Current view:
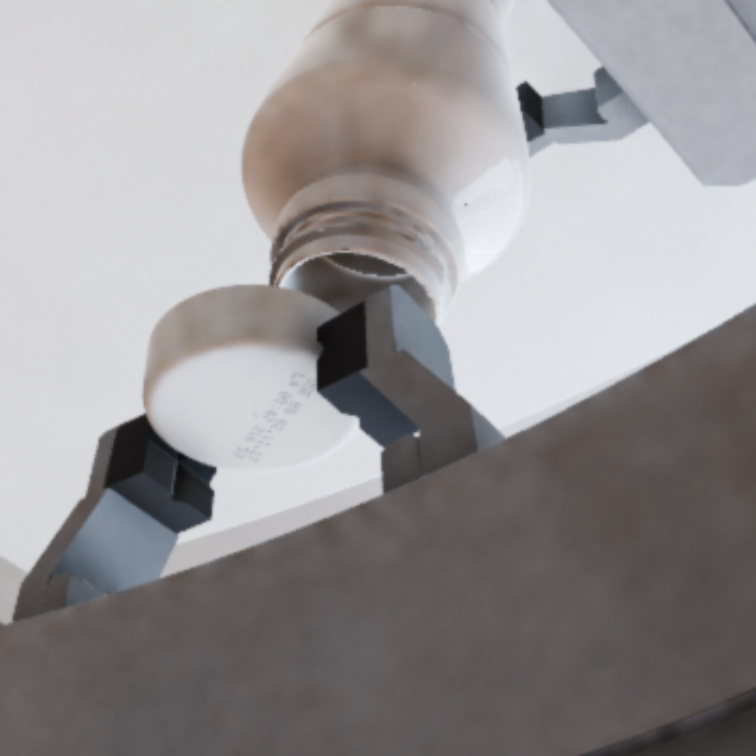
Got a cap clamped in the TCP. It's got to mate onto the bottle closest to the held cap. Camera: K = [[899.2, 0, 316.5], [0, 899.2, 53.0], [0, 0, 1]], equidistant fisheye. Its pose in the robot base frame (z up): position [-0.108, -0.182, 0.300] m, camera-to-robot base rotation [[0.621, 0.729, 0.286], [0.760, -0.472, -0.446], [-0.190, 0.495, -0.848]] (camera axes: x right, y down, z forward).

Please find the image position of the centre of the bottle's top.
[355, 310]
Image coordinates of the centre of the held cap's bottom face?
[255, 359]
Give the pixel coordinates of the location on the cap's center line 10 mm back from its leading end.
[253, 401]
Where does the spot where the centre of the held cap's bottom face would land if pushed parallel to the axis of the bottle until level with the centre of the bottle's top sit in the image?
[277, 290]
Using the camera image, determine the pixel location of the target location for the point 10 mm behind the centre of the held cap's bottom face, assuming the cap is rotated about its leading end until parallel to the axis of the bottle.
[241, 401]
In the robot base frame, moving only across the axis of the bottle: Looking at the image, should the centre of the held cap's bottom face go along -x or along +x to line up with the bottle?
+x
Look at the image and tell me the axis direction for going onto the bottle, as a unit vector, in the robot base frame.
[0.00, 0.00, -1.00]
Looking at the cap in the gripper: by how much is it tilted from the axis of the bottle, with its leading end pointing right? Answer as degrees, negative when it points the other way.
-12.1
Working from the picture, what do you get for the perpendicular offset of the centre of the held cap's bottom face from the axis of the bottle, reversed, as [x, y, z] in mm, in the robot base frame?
[11.9, 10.3, 0.0]
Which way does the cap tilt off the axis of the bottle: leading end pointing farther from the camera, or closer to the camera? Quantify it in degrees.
3.7 degrees farther
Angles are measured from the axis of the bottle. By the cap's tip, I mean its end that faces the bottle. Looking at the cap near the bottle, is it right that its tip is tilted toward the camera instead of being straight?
No
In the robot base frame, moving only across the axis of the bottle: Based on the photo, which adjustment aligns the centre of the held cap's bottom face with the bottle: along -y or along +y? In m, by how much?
0.010 m +y
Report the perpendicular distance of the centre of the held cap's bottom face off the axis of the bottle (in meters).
0.016
